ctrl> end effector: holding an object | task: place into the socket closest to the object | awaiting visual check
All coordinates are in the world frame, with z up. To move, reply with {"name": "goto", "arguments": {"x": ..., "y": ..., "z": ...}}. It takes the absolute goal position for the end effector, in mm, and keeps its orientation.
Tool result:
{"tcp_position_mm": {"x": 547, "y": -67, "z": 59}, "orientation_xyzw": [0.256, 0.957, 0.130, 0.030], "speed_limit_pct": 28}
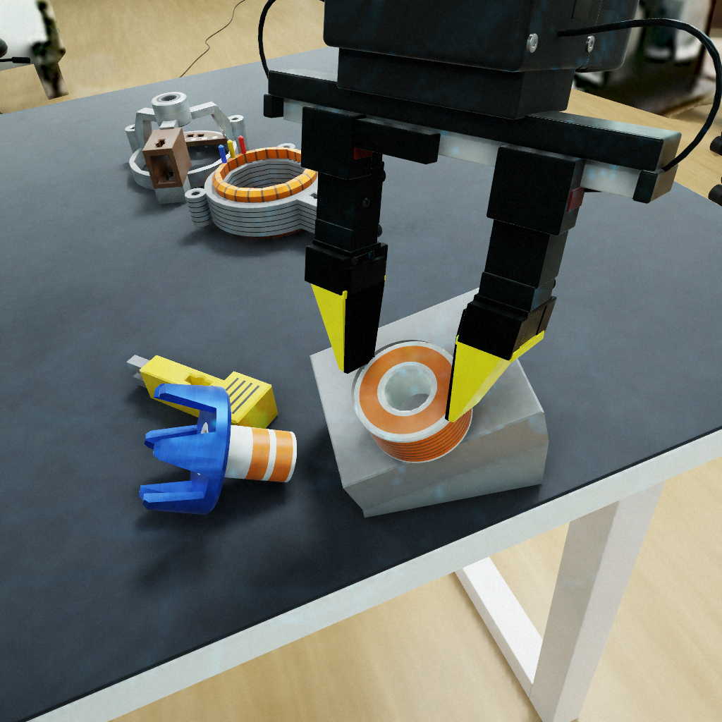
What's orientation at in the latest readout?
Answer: [0.256, 0.957, 0.130, 0.030]
